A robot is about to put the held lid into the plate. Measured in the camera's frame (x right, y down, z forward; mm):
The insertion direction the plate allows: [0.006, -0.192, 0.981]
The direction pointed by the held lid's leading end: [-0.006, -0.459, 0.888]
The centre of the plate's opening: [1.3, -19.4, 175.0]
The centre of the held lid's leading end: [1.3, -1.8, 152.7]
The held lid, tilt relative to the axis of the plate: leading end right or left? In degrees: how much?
0.7° left

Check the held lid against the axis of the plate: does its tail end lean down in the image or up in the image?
down

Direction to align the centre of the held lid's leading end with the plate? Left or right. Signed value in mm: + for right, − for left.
0

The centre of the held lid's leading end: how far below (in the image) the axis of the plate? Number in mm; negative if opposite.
+13
